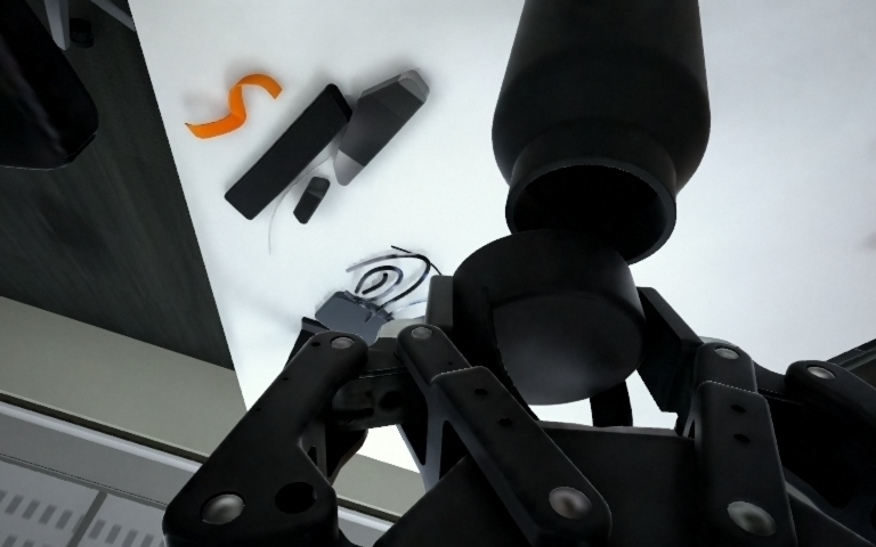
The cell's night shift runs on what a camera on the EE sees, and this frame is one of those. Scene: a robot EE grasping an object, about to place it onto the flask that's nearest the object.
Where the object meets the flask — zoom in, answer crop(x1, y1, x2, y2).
crop(320, 80, 780, 540)
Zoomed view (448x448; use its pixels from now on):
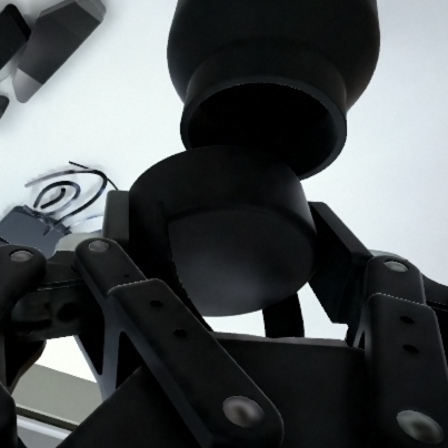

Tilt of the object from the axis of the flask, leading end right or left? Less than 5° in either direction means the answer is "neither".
left

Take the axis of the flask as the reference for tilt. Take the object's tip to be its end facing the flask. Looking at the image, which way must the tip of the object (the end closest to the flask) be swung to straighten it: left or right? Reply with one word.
right

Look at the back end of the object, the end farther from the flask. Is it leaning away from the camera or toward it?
Toward it

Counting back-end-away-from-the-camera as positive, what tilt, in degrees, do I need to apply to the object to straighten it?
8 degrees

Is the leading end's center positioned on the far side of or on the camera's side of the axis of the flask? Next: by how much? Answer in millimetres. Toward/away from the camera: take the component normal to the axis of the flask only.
18.2 mm to the far side

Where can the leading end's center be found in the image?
(211, 211)

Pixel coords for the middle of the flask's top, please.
(259, 137)

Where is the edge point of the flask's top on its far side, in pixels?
(250, 186)

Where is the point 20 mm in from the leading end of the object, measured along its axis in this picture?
(217, 259)

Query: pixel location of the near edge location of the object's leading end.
(214, 144)

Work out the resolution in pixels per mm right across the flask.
3.2

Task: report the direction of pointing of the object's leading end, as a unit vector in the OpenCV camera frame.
[0.04, -0.71, 0.70]

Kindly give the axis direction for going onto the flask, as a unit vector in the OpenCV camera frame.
[0.24, -0.79, 0.56]

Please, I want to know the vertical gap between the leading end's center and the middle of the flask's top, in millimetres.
19.0

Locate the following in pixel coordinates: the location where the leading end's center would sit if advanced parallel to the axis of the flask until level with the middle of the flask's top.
(218, 168)

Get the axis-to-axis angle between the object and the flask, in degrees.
14
